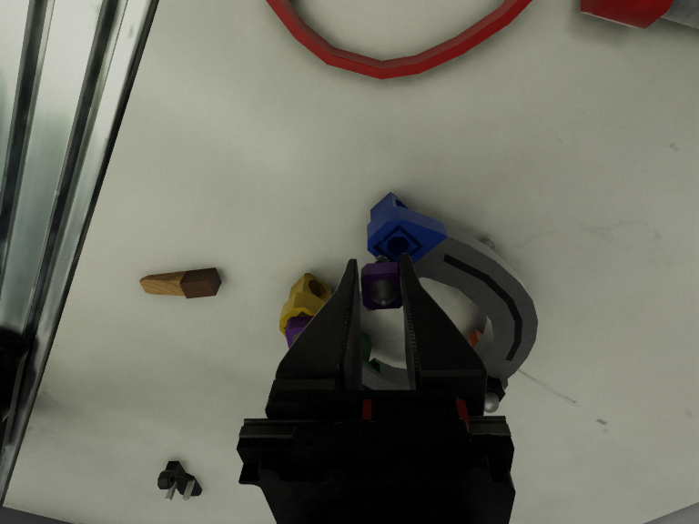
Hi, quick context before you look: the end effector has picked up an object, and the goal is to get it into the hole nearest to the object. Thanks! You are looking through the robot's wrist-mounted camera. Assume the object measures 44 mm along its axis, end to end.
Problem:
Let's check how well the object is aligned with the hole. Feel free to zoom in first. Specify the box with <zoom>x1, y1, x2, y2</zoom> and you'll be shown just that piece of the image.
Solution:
<zoom>320, 190, 420, 290</zoom>
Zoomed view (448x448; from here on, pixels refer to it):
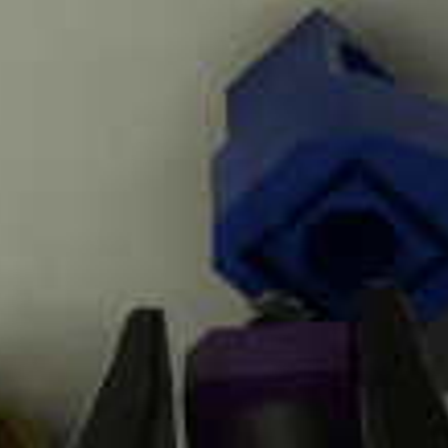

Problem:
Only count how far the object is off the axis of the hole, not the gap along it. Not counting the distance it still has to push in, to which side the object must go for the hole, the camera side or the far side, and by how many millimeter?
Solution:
To the camera side, 5.0 mm.

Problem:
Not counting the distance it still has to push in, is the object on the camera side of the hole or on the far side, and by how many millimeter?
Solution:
On the far side, 5.0 mm.

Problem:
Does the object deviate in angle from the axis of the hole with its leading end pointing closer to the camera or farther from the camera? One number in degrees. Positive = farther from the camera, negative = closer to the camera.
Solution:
+5

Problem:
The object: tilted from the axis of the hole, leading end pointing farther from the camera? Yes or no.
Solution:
Yes

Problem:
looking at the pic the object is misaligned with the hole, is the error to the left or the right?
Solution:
to the left

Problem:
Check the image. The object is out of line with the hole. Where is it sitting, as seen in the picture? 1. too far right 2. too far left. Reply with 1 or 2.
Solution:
2
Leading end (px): [275, 305]
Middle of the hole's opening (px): [352, 253]
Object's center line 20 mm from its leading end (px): [280, 388]
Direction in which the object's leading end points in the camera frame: [0.04, -0.49, 0.87]
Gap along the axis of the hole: 1.7 mm
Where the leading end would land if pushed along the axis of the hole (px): [275, 297]
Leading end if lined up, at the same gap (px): [353, 261]
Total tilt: 5 degrees
